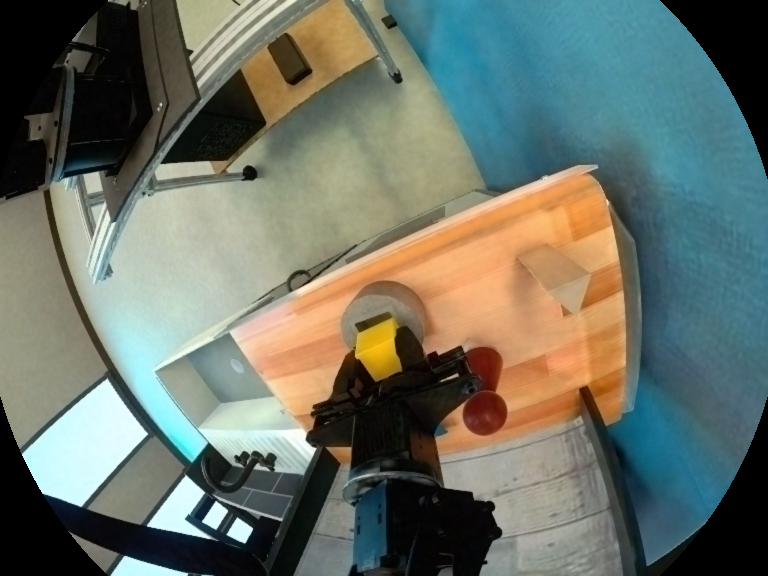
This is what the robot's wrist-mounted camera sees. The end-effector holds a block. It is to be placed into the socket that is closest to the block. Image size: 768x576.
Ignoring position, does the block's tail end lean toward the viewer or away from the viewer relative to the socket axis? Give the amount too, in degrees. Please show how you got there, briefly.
Leading end at [384, 340]
20 mm back along its center line: [384, 355]
If it were straight, that would be at [378, 356]
The difference has a component of 2.2 px toward the viewer
At about 1.15 px/mm, that's 2.2 / 1.15 = 1.9 mm
Its tail end leans asin(1.9 / 20) = 5° that way, so its leading end points away from the viewer
=> toward, 5 deg

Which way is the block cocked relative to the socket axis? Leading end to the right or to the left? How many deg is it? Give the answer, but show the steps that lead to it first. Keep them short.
Leading end at [384, 340]
20 mm back along its center line: [384, 355]
If it were straight, that would be at [378, 356]
The difference has a component of 6.2 px to the right
At about 1.48 px/mm, that's 6.2 / 1.48 = 4.2 mm
Its tail end leans asin(4.2 / 20) = 12° that way, so its leading end points to the left
=> left, 12 deg

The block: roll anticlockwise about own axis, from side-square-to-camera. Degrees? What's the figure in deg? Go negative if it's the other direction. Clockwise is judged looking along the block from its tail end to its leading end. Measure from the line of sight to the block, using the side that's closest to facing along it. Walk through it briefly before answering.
Across its leading end, its midline runs from [366, 348] to [402, 332]
Square to the camera, that would run from [364, 340] to [404, 339]
So it's rolled about 26° anticlockwise
=> 26
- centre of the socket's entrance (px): [380, 334]
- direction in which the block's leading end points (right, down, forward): [-0.01, -0.36, 0.93]
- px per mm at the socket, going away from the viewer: 1.1
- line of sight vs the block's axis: 32 deg
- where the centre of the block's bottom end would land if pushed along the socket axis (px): [385, 336]
